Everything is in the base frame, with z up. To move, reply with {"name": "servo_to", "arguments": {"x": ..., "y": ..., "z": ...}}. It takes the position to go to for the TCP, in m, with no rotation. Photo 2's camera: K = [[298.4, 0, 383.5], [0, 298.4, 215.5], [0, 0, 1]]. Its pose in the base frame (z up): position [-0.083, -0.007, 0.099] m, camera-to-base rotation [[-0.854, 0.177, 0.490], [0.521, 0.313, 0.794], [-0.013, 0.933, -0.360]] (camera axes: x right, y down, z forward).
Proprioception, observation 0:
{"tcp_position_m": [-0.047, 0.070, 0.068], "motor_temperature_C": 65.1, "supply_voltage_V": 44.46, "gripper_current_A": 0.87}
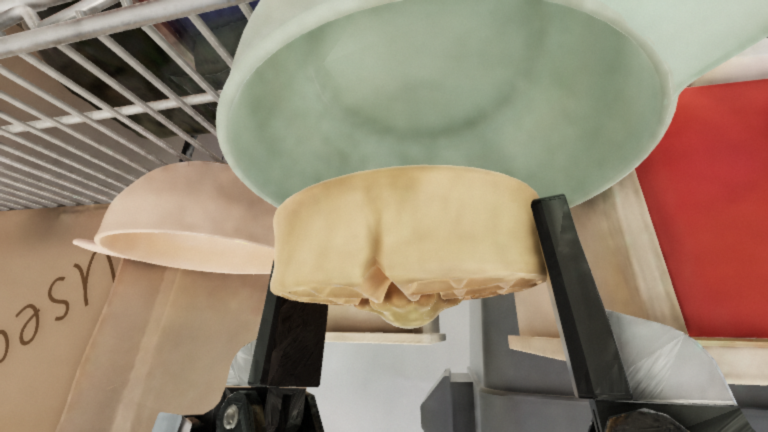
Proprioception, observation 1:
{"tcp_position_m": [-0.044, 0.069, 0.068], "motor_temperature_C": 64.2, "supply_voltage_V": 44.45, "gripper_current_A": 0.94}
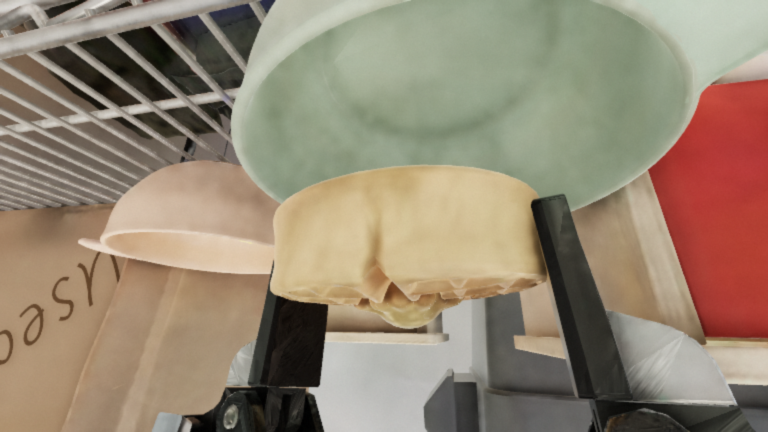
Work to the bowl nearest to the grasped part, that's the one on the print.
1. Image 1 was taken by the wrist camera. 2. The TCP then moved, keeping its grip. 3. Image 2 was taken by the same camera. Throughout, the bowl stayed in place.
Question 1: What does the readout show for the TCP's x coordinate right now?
-0.044
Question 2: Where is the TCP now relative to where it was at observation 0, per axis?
[0.003, -0.001, 0.000]
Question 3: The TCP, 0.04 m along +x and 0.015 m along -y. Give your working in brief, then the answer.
Now at [-0.044, 0.069, 0.068]
Move by [0.040, -0.015, 0.000]
x: -0.044 + 0.040 = -0.004
y: 0.069 - 0.015 = 0.054
z: 0.068 + 0.000 = 0.068
Answer: {"name": "servo_to", "arguments": {"x": -0.004, "y": 0.054, "z": 0.068}}
